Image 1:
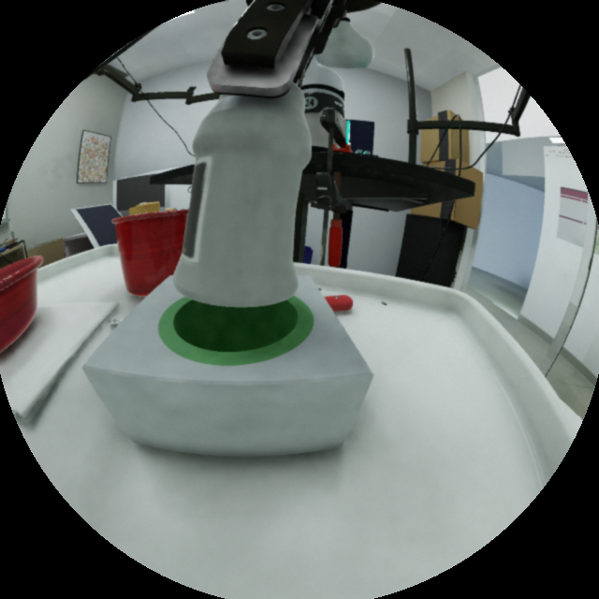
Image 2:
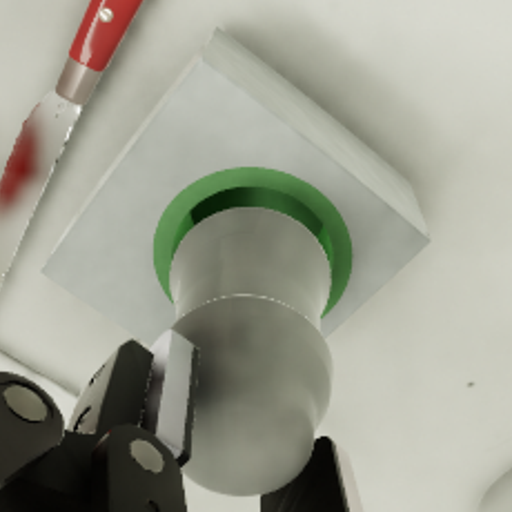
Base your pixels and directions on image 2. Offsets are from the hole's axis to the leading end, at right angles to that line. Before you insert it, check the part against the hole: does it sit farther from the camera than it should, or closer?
Closer
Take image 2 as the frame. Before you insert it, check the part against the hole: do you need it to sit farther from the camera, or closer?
Farther
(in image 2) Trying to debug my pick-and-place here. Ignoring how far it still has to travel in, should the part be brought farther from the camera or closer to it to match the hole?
Farther
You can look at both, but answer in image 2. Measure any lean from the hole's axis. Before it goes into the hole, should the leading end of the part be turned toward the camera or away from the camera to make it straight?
toward
